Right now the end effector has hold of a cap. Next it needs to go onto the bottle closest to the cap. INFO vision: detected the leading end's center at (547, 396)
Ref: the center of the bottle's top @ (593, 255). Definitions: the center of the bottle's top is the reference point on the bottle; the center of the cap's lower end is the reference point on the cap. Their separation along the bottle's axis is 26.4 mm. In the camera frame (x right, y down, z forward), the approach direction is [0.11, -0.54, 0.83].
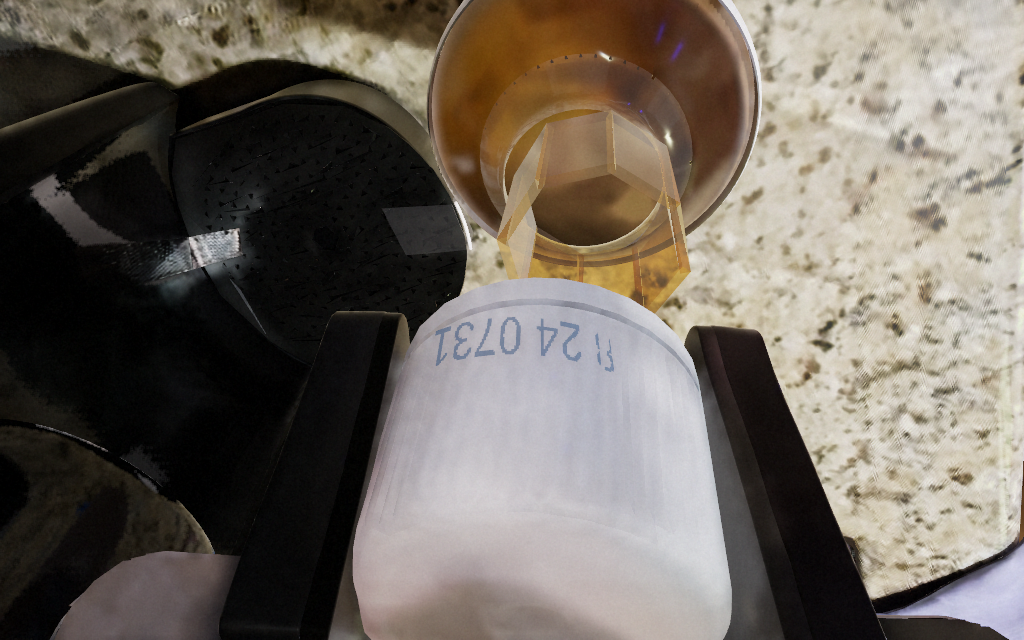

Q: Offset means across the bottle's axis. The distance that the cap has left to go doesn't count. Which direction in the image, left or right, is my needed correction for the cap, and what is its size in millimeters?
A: Right, 4.1 mm
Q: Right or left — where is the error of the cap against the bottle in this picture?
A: Left
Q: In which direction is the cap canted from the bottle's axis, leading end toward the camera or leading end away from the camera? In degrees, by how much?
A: 7° toward
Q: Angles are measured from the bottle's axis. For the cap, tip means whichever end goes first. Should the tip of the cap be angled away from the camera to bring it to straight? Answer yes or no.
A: yes
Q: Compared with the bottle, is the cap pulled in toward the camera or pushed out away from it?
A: Pushed out
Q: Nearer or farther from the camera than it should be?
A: farther
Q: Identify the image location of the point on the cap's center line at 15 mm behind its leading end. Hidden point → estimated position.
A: (537, 521)
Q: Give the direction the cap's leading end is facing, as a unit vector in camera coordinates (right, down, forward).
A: [0.10, -0.63, 0.77]
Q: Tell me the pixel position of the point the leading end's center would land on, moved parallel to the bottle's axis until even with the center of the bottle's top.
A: (561, 273)
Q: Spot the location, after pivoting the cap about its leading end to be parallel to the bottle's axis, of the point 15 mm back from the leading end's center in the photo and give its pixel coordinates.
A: (535, 508)
